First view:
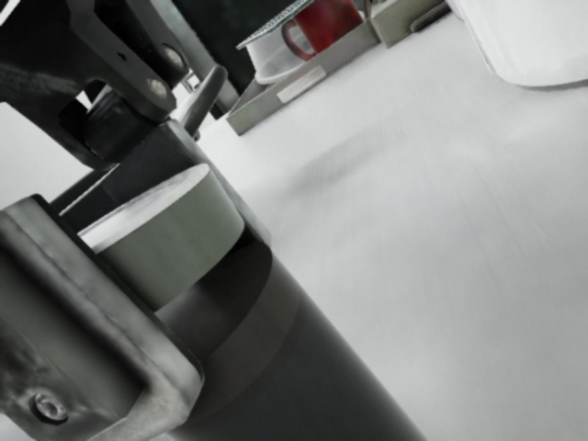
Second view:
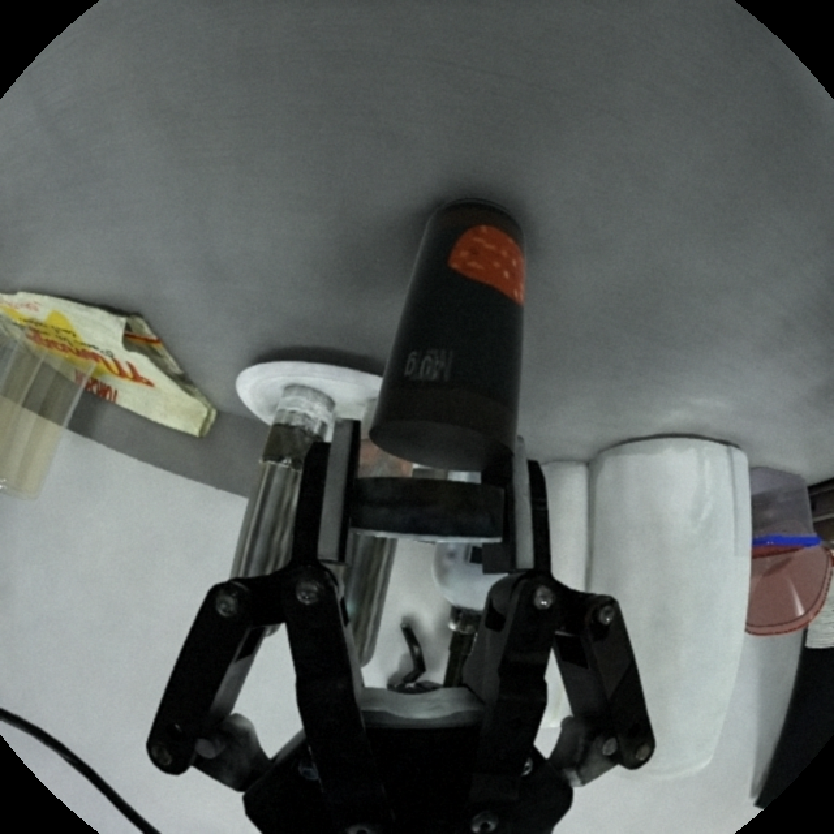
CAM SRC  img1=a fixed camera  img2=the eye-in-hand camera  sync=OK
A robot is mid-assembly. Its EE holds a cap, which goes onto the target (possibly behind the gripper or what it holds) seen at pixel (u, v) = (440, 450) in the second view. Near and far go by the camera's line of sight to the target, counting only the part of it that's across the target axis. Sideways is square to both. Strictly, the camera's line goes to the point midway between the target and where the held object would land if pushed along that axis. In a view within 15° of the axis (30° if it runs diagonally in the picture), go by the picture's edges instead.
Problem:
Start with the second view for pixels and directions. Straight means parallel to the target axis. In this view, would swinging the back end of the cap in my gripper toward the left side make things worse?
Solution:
No
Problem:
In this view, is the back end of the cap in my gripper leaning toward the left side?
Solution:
No
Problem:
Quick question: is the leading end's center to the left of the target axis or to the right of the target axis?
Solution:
left
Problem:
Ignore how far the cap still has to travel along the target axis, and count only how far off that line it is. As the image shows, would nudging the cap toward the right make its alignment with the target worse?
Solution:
No
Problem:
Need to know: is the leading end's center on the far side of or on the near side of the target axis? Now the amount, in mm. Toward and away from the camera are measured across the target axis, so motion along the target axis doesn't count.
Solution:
far side, 0.2 mm
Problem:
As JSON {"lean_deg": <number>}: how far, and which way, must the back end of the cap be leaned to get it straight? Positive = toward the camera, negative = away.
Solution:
{"lean_deg": 5.1}
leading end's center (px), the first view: (152, 277)
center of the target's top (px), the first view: (191, 310)
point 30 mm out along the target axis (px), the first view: (81, 198)
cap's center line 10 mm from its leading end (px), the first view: (121, 234)
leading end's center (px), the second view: (427, 488)
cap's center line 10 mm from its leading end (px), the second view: (424, 526)
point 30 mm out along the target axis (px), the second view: (419, 561)
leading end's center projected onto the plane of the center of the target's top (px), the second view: (434, 449)
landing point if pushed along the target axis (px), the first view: (190, 315)
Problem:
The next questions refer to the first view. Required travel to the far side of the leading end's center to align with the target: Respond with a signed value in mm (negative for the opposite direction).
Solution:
1.5
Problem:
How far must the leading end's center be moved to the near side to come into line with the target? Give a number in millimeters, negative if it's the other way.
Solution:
-1.5
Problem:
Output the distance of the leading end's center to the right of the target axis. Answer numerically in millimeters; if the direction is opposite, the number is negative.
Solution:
-0.8
